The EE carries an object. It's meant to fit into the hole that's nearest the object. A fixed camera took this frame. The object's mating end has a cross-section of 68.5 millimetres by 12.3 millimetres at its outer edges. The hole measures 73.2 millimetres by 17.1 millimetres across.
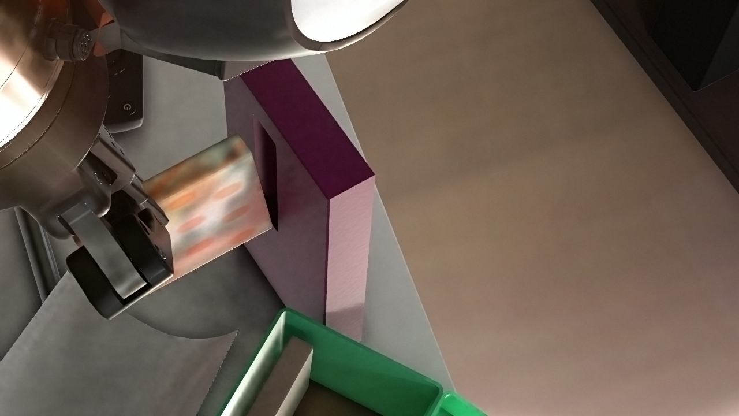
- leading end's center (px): (256, 181)
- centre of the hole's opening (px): (266, 175)
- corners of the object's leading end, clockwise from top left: (237, 130), (252, 153), (274, 228), (260, 206)
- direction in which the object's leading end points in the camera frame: [0.85, -0.49, 0.17]
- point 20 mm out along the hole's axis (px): (223, 198)
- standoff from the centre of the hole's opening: 4.6 mm
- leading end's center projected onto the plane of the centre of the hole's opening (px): (266, 176)

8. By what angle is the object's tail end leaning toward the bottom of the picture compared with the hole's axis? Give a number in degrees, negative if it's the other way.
1

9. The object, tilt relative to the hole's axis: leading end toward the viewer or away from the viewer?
toward

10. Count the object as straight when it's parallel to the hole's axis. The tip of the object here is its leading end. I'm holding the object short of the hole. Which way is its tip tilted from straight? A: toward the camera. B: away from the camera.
A

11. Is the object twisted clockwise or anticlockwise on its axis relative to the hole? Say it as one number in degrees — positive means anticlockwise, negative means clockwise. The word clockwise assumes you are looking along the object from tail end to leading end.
1
